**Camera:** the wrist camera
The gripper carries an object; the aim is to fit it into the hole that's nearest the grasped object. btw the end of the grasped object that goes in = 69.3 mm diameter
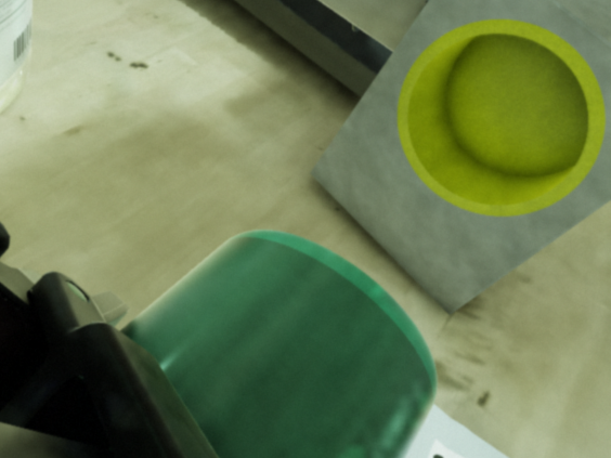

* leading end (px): (321, 322)
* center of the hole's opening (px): (488, 124)
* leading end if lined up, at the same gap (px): (259, 276)
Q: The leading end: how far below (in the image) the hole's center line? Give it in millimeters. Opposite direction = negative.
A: 2.4
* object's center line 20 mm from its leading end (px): (274, 379)
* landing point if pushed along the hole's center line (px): (540, 147)
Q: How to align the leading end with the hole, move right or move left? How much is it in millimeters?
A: 21.5 mm left
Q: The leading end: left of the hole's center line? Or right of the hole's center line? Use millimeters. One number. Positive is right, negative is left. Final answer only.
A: 21.5
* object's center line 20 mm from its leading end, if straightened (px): (270, 363)
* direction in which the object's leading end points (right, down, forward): [0.65, -0.64, 0.40]
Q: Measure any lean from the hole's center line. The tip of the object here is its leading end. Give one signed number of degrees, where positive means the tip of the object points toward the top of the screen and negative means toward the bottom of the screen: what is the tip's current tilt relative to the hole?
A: 15
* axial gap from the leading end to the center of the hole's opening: 141.9 mm
